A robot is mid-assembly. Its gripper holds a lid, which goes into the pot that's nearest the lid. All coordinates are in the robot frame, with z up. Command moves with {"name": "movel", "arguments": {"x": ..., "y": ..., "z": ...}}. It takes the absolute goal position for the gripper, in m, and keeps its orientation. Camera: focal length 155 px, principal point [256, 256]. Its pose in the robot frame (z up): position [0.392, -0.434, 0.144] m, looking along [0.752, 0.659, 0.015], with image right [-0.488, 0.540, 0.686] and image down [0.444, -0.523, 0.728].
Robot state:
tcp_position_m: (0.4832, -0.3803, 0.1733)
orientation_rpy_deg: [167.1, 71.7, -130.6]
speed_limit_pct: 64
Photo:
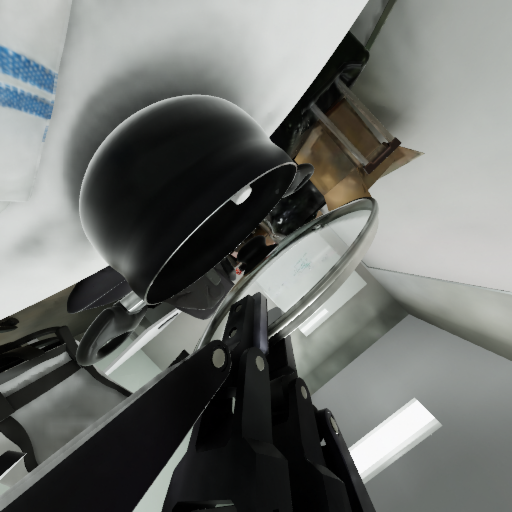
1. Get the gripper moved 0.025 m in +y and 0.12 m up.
{"name": "movel", "arguments": {"x": 0.4832, "y": -0.3553, "z": 0.2933}}
